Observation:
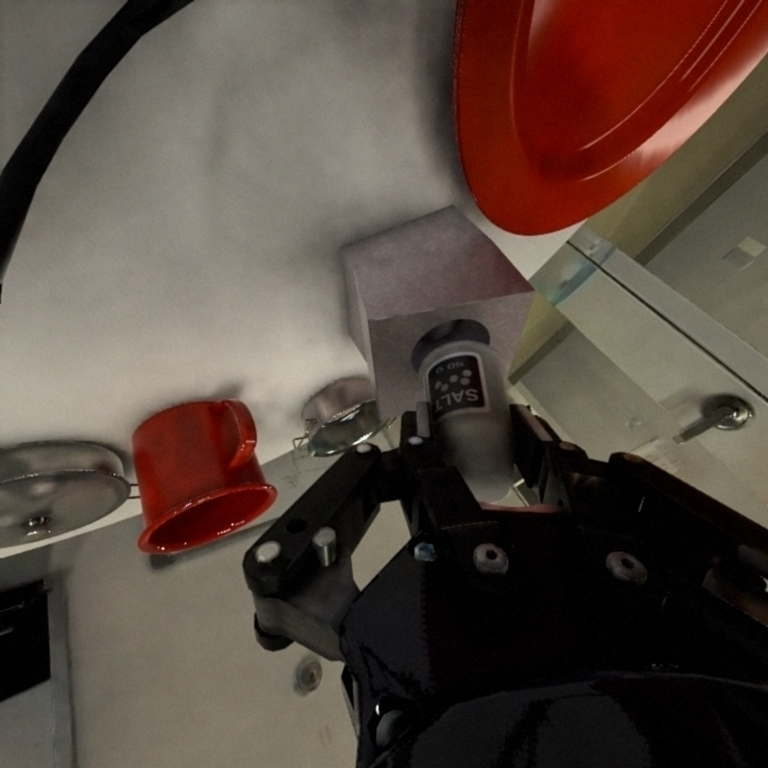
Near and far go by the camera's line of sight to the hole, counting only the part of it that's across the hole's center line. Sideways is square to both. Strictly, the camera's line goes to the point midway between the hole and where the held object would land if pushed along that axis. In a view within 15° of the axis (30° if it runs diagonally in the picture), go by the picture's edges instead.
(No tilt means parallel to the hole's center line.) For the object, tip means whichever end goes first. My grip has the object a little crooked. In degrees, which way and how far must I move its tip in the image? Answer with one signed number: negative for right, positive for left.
12°
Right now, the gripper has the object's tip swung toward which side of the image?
Right
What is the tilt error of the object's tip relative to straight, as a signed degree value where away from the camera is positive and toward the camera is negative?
+9°
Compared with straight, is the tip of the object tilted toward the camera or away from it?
The tip is tilted 9° away from the camera.
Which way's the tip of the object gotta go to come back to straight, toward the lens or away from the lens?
Toward
